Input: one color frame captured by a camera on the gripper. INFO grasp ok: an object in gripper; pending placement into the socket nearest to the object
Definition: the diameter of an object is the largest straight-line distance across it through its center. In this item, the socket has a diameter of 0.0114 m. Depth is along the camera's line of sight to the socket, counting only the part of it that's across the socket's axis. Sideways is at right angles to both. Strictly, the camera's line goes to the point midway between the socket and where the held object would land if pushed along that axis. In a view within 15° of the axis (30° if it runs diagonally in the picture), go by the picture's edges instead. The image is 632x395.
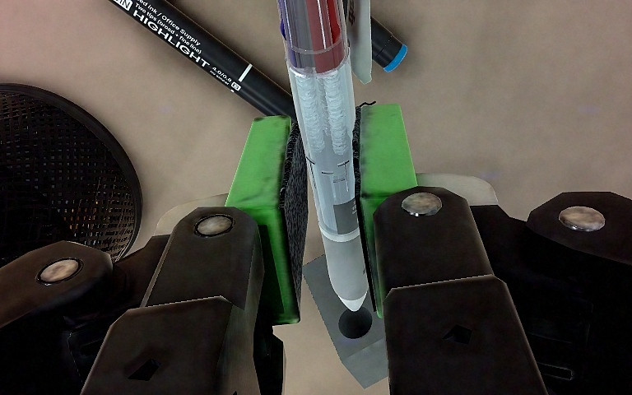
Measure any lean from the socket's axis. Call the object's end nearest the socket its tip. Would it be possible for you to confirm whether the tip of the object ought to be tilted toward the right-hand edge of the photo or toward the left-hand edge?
It ought to be tilted toward the right-hand edge.
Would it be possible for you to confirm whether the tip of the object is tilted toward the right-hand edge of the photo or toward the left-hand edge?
It is tilted toward the left-hand edge.
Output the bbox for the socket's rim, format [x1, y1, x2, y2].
[338, 305, 372, 338]
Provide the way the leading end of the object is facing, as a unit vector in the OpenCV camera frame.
[0.11, 0.54, 0.84]
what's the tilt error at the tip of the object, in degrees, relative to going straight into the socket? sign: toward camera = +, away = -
-11°
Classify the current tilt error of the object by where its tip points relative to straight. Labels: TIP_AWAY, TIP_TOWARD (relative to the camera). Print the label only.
TIP_AWAY
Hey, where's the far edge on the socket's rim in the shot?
(346, 309)
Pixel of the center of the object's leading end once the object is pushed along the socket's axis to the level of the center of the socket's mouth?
(367, 325)
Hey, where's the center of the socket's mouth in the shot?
(355, 322)
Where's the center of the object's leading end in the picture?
(354, 306)
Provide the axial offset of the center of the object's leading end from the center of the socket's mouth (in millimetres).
13.6
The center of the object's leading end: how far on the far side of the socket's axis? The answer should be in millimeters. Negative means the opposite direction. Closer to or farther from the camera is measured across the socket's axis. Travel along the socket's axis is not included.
-3.5
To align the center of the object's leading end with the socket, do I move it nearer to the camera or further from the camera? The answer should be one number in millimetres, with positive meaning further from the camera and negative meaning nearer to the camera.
3.5
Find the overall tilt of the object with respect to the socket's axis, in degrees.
15
